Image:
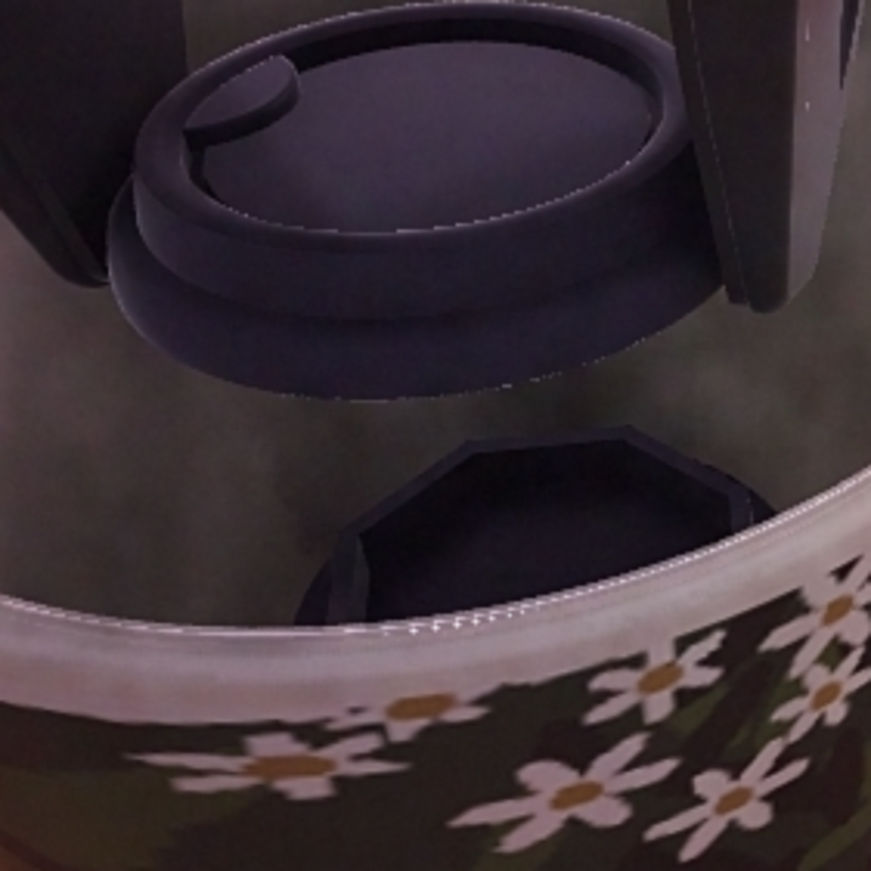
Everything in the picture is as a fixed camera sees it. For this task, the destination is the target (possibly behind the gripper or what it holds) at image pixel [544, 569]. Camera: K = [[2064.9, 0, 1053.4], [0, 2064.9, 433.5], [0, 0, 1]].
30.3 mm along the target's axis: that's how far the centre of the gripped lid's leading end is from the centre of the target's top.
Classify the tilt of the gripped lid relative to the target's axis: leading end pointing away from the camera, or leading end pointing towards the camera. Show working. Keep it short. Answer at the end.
If it were straight, the gripped lid would be seen about 56° from end-on
It's seen about 61° from end-on
Its back end leans 61 - 56 = 5° away from the camera, so its leading end points towards the camera
=> towards
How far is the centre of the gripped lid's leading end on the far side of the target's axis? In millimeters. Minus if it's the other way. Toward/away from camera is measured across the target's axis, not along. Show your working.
Leading end at (447,224), target at (544,569)
Gap along the axis ≈ 30.3 mm
Pushed straight on, it lands at (530,596)
Its miss has a component of 23.0 px towards the camera
Scale that way ≈ 10.18 px/mm
Offset = 23.0 / 10.18 = 2.3 mm
=> -2.3
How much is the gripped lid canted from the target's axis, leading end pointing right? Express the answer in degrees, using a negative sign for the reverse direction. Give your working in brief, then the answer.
Leading end at (447,224)
10 mm back along its center line: (418,65)
If it were straight, that would be at (413,73)
The difference has a component of 6.5 px right
At about 18.98 px/mm, that's 6.5 / 18.98 = 0.3 mm
Its back end leans asin(0.3 / 10) = 2° that way, so its leading end points left
=> -2
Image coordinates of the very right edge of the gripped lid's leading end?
(756,179)
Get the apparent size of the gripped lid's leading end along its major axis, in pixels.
654
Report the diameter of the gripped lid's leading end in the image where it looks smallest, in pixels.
307
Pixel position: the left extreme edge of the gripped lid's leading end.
(112,274)
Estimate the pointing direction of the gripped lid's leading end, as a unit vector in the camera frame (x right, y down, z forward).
[-0.01, 0.81, 0.58]
